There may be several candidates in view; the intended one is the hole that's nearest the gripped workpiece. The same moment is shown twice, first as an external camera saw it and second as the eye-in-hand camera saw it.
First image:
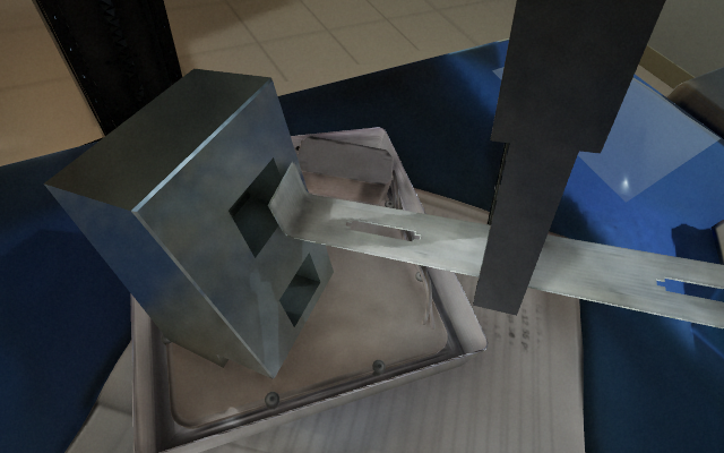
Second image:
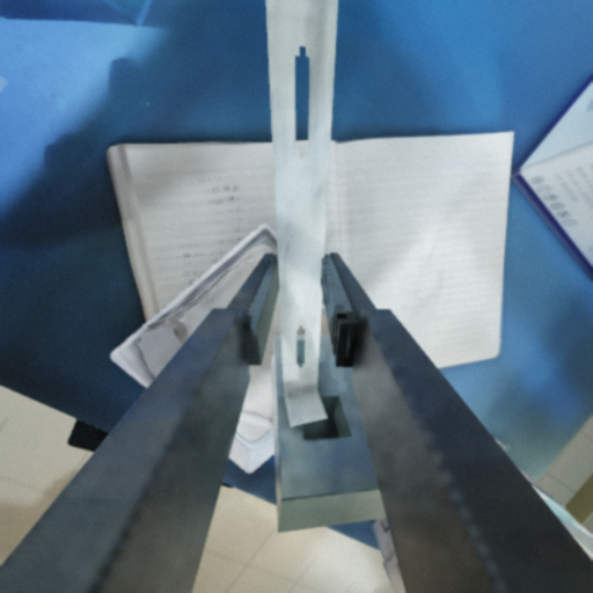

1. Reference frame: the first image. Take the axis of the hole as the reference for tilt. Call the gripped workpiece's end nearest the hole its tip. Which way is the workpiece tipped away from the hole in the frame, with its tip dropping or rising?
dropping
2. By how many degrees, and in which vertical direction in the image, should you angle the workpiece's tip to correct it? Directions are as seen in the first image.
3° up
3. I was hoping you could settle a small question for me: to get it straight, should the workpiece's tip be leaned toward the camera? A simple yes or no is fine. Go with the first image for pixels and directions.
No
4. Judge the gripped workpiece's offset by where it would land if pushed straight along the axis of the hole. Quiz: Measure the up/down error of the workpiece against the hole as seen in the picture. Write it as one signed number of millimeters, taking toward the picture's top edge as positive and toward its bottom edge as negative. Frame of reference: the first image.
+4.9 mm
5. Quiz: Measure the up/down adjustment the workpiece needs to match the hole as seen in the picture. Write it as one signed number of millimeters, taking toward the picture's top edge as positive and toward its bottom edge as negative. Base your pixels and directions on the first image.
-4.9 mm
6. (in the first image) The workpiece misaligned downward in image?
No
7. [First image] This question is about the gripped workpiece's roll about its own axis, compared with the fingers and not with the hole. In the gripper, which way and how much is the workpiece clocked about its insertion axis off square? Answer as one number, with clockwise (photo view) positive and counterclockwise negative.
-14°
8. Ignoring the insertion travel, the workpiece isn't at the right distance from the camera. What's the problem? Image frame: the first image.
It's too far from the camera.
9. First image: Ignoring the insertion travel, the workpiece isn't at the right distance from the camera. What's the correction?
Bring it closer to the camera.
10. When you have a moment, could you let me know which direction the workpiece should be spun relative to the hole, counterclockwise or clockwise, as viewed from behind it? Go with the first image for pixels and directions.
Clockwise
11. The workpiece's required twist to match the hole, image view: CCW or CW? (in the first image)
CW
